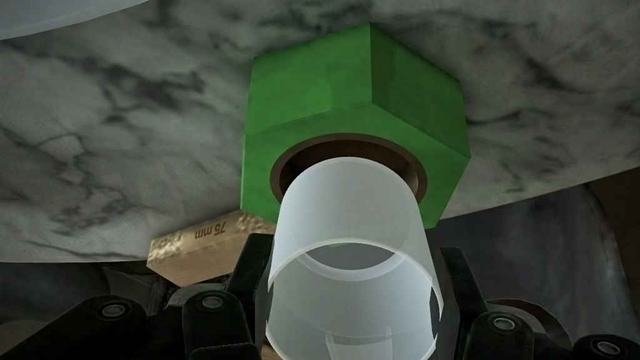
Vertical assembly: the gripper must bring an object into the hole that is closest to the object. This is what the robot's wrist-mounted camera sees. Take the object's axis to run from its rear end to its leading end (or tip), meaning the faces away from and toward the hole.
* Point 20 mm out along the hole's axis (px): (348, 237)
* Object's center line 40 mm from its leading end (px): (349, 296)
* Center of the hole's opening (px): (348, 185)
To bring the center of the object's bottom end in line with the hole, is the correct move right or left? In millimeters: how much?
Left, 0.4 mm
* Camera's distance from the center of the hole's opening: 20.9 cm
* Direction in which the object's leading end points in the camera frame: [0.04, -0.46, 0.89]
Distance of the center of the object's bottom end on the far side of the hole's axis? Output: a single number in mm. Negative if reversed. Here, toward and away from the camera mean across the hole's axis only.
0.0
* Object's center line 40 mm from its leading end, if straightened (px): (349, 337)
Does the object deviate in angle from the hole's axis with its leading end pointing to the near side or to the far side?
Far side
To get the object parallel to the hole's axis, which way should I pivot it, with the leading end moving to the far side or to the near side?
Near side
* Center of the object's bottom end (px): (349, 218)
